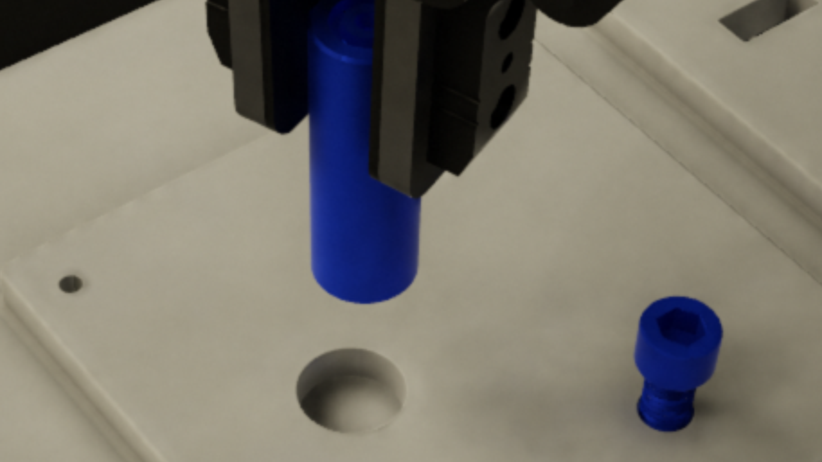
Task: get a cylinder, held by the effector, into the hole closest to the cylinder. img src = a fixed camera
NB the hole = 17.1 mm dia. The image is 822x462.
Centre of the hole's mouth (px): (351, 389)
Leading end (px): (364, 265)
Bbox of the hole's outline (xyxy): [297, 348, 406, 432]
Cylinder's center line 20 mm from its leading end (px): (365, 172)
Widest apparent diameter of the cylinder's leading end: 108 px
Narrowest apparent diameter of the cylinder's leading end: 80 px
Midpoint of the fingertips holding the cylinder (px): (365, 82)
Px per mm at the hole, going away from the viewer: 4.9
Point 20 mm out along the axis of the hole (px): (354, 305)
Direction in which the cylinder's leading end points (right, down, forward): [-0.05, 0.65, 0.76]
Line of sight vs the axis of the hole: 39°
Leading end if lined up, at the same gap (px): (354, 277)
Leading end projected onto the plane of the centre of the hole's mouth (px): (361, 377)

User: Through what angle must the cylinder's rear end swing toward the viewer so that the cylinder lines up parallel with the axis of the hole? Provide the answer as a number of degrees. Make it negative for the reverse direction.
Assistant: -1

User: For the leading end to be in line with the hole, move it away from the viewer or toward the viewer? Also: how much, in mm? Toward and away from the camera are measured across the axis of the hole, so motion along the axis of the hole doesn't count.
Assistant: 2.6 mm toward

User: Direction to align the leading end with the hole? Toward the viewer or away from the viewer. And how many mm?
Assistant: 2.6 mm toward
